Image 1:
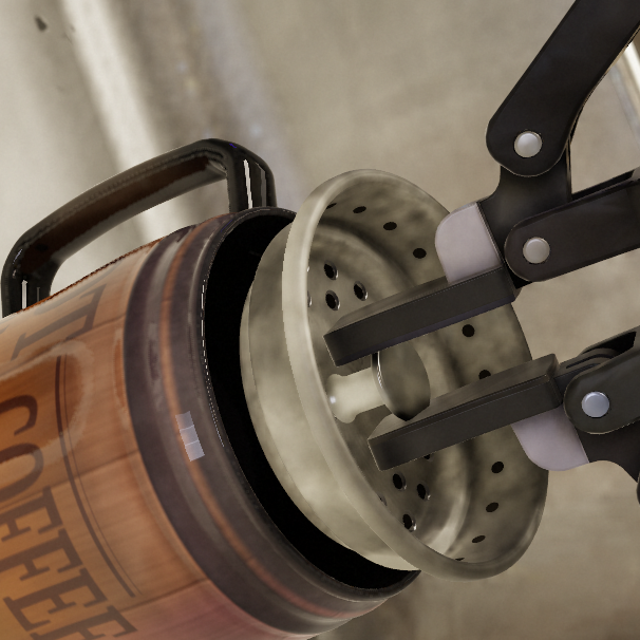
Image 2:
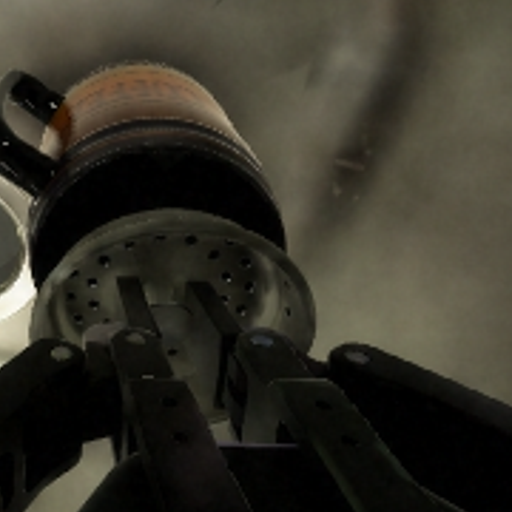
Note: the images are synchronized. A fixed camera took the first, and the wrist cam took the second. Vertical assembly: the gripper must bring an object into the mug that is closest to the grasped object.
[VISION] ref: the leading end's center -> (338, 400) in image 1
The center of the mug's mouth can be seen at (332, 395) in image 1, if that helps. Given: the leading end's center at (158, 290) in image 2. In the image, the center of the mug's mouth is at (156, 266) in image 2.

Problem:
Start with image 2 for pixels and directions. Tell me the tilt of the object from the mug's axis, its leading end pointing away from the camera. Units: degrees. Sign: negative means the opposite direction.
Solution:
-4
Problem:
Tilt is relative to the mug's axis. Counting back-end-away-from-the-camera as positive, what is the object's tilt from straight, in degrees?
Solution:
4 degrees
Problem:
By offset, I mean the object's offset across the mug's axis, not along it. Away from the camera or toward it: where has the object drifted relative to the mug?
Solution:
Away from it
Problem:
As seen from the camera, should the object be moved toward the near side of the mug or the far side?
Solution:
near
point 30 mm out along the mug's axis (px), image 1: (455, 345)
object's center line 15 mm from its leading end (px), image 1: (399, 378)
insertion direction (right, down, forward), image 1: [-0.79, 0.36, 0.50]
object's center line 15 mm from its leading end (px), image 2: (164, 322)
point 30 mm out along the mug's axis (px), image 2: (168, 326)
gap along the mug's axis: 4.5 mm
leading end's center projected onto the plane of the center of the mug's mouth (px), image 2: (156, 282)
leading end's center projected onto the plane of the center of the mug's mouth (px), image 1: (321, 407)
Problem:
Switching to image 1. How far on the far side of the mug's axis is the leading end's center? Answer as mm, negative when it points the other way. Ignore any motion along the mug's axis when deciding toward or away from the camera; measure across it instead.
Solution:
-6.1
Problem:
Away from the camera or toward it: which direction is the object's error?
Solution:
Toward the camera.
